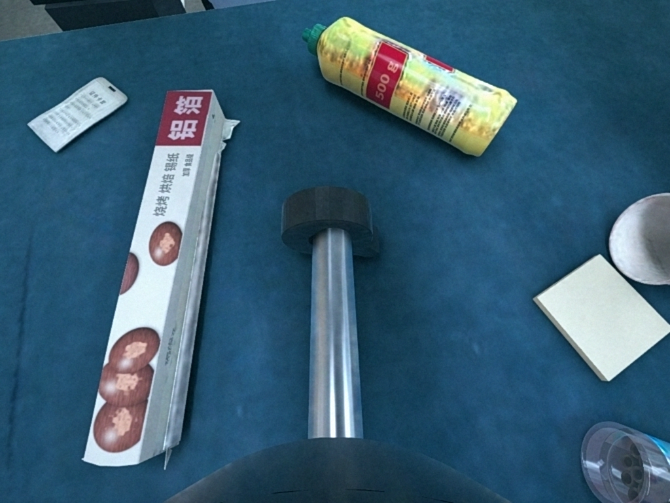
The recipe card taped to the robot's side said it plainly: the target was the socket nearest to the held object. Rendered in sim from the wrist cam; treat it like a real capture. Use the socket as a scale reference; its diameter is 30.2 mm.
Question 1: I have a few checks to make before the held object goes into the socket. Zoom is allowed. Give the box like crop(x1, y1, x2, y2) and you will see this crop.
crop(230, 130, 440, 340)
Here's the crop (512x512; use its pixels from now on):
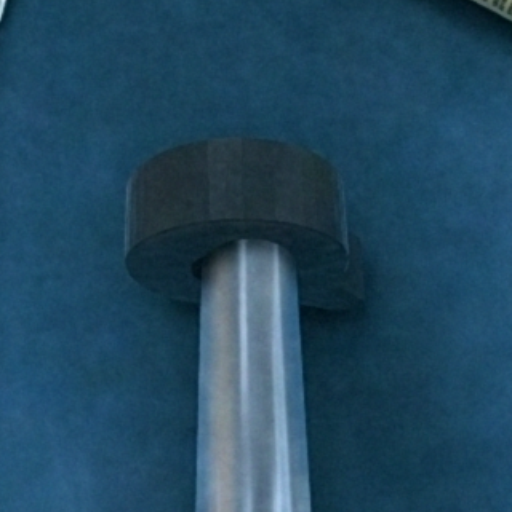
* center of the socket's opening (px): (237,269)
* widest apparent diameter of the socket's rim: 94 px
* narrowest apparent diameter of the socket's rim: 35 px
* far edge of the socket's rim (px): (238,285)
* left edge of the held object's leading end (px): (201,267)
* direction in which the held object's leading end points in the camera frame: [-0.02, -0.84, 0.54]
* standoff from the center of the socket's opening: 5.7 mm
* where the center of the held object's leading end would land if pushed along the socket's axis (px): (248,249)

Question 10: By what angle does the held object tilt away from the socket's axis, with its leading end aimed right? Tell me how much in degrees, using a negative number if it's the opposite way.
1

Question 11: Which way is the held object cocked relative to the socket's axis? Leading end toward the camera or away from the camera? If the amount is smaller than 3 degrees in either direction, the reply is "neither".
away

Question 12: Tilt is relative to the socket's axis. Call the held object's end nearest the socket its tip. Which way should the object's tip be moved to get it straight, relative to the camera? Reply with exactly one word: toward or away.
toward

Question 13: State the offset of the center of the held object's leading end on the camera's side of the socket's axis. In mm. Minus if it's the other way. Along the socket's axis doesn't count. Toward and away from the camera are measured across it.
16.1

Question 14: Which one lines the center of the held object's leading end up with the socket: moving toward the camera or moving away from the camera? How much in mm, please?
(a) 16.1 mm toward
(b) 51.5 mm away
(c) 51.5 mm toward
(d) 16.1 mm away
d
